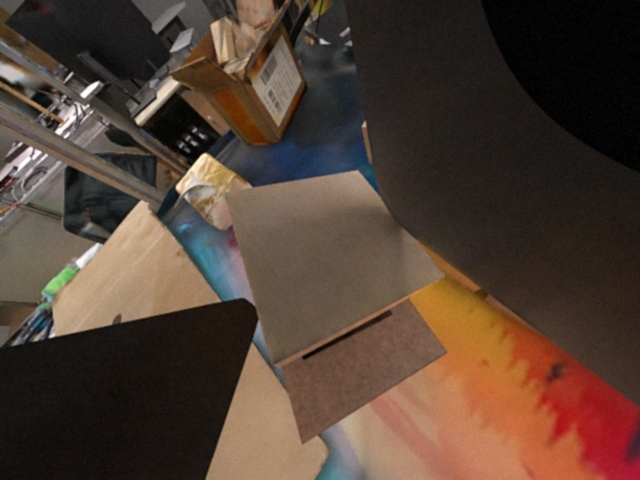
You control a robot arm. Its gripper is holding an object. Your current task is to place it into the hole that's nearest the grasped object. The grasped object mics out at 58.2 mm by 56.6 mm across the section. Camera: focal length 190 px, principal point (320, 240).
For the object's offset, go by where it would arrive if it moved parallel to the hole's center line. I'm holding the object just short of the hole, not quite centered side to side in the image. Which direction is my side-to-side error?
Leftward.

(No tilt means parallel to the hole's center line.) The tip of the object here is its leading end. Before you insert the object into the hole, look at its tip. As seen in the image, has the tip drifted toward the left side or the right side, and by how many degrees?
The left side, 8 degrees

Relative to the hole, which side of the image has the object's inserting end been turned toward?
Left

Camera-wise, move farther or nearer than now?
Farther
